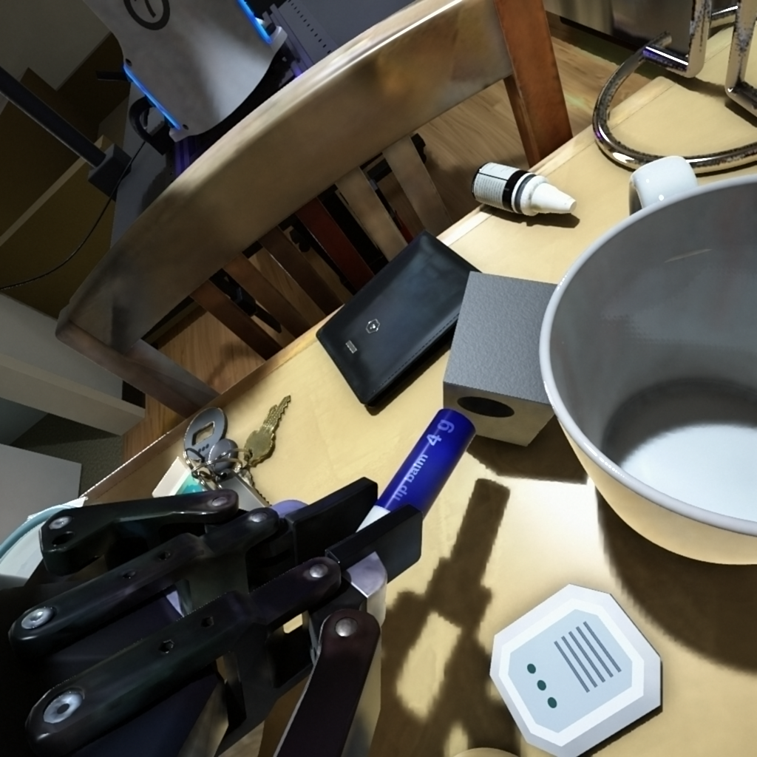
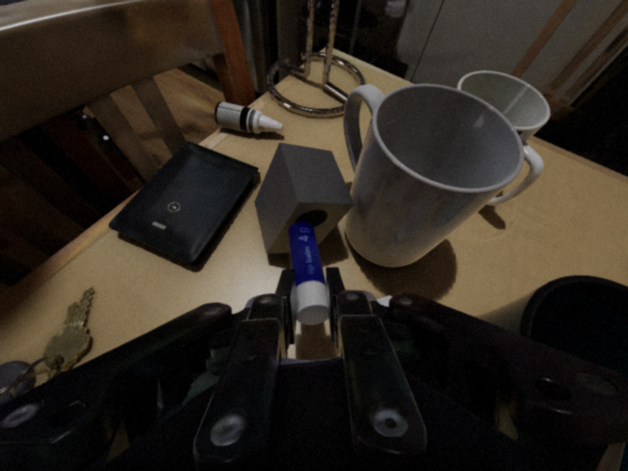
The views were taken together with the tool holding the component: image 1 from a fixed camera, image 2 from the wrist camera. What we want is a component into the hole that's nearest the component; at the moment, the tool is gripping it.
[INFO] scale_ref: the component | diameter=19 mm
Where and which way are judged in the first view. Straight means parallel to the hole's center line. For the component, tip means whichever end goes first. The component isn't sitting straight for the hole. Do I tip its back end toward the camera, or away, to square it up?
Away

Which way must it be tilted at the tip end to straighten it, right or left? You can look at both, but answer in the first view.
left

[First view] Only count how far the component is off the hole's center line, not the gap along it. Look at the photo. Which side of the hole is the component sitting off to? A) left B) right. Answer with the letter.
A

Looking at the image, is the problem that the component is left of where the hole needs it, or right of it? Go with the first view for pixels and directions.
It's left of it.

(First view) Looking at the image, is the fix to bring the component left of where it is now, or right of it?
The fix is to bring it right.

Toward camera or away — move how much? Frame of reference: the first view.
2 mm toward the camera.

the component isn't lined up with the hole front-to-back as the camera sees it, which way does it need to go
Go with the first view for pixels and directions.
forward, toward the camera

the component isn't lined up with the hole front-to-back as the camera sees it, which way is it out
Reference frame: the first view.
back, away from the camera
